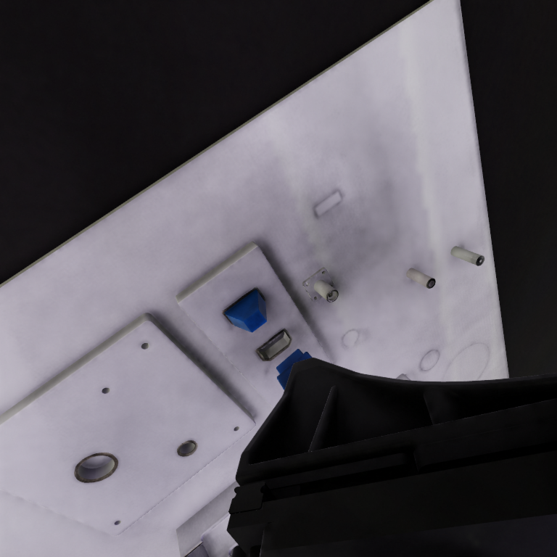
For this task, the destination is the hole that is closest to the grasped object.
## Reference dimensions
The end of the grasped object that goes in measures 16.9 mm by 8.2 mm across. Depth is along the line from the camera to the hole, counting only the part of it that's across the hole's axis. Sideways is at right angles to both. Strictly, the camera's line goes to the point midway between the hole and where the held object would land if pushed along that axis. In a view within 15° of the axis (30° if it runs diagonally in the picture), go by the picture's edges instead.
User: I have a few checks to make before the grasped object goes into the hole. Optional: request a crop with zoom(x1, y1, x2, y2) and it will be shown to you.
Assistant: zoom(250, 320, 350, 420)
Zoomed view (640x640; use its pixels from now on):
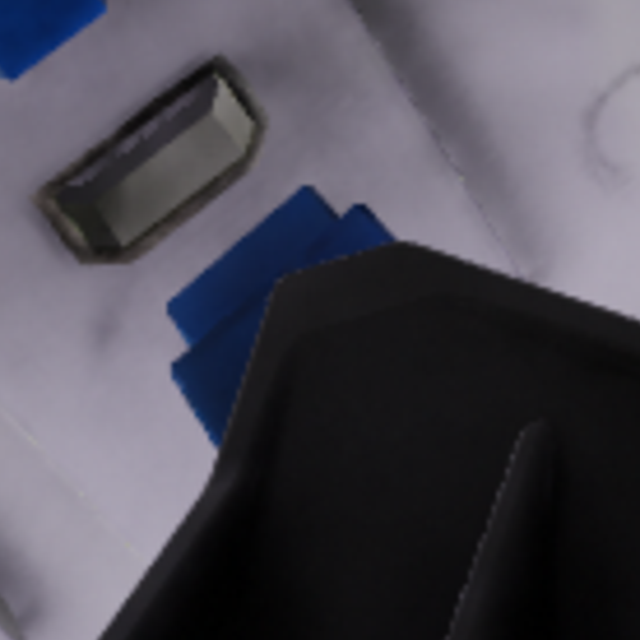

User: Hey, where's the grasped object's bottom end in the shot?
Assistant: [261, 273]

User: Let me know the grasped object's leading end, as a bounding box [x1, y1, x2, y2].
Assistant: [170, 184, 345, 350]

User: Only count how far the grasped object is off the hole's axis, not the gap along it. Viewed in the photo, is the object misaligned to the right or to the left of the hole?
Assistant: Right

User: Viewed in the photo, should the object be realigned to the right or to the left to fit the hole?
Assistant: Left

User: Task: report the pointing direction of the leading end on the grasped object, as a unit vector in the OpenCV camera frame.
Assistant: [-0.30, -0.22, 0.93]

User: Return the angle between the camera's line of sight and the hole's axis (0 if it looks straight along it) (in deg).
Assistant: 42.4 degrees

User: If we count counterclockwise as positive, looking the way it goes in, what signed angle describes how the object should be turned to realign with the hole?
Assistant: -3.7°

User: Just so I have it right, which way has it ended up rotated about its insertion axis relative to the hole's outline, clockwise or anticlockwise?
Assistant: Anticlockwise

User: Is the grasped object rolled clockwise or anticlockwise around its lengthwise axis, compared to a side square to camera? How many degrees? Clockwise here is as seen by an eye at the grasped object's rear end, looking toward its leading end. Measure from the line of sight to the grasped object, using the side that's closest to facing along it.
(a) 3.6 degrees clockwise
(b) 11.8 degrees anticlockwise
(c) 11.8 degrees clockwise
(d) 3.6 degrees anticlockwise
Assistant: d

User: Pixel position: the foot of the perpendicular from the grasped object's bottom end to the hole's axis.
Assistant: [241, 280]

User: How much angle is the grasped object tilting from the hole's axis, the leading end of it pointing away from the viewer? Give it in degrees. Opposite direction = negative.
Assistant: +13.2

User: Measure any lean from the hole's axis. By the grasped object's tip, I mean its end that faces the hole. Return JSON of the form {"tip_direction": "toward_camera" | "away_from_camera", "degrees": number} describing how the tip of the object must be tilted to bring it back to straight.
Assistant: {"tip_direction": "toward_camera", "degrees": 13.2}

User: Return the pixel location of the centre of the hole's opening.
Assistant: [160, 169]

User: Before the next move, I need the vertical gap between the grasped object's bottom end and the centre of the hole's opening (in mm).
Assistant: 18 mm
